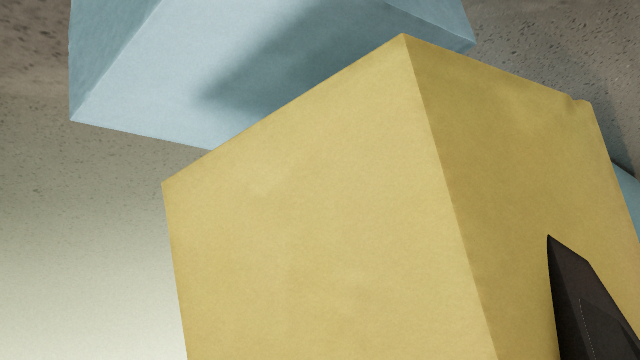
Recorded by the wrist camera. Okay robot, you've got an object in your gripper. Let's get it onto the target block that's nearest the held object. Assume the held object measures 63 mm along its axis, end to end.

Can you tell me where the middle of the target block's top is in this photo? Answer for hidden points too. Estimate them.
[275, 81]

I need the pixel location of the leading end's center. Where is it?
[379, 141]

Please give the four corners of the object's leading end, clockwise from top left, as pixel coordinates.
[160, 181], [401, 26], [591, 101], [368, 199]

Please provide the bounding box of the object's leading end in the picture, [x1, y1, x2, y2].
[160, 26, 591, 199]

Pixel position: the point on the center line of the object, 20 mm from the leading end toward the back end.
[403, 241]

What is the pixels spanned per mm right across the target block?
4.8

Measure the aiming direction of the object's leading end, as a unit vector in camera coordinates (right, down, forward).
[-0.19, -0.94, 0.29]

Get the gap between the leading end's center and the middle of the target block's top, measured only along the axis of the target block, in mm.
20

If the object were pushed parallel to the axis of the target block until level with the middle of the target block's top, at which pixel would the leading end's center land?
[356, 57]

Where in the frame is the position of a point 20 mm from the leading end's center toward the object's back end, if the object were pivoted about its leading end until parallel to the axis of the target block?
[405, 237]

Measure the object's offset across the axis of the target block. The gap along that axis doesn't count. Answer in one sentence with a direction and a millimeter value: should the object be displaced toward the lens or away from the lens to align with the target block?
It should be displaced 2 mm away from the lens.

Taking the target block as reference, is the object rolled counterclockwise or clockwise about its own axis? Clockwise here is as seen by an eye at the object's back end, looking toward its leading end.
Clockwise

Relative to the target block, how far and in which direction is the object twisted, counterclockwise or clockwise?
It's twisted 2° clockwise.

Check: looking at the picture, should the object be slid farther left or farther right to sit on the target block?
Farther left

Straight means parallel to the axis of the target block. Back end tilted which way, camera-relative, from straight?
Away from the camera.

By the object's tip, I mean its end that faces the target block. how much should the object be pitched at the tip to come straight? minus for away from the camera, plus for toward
-8°
